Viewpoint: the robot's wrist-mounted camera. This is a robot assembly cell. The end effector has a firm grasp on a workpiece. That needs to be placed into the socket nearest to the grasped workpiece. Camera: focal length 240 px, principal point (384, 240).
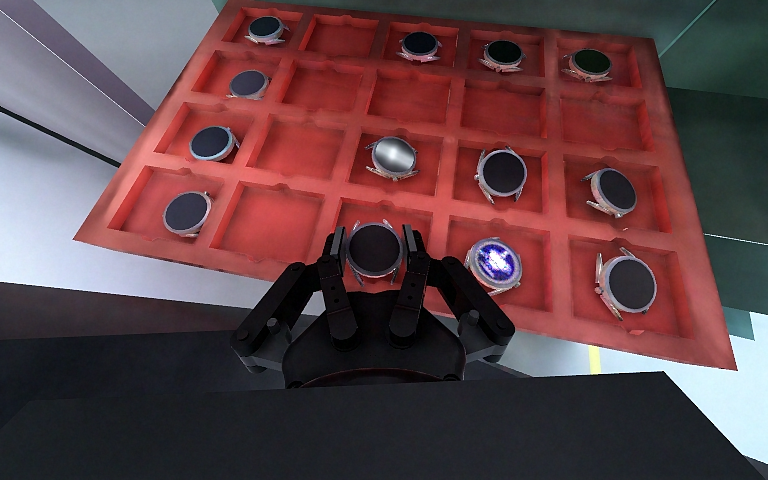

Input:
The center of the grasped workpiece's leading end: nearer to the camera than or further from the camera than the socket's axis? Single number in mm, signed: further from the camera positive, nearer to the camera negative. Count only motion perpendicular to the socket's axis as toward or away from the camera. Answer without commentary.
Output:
-15.7

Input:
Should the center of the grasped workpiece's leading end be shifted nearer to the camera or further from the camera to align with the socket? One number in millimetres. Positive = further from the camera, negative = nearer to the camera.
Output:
15.7

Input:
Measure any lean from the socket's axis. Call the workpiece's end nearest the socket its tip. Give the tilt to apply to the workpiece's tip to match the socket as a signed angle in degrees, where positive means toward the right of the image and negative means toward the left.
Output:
+7°

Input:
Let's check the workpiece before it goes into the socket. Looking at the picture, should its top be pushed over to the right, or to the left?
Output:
Left

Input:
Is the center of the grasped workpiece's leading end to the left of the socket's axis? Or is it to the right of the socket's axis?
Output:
Left

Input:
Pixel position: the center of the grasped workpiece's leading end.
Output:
(374, 252)

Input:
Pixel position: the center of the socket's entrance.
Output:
(378, 239)

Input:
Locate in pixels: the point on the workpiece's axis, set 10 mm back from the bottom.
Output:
(374, 247)

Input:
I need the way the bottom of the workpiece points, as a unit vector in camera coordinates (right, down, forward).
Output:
[-0.10, 0.39, 0.91]

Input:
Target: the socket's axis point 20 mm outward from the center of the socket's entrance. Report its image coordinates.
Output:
(377, 231)

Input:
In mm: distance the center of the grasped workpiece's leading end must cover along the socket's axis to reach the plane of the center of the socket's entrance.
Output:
Hard to tell at this size: probably 0 to 22 mm. A closer look would help.

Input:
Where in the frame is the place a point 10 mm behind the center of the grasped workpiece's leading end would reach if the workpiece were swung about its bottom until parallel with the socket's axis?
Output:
(373, 248)

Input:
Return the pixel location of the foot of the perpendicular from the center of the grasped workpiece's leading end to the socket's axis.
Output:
(377, 233)

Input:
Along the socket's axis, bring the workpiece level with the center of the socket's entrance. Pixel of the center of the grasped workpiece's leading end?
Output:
(375, 256)
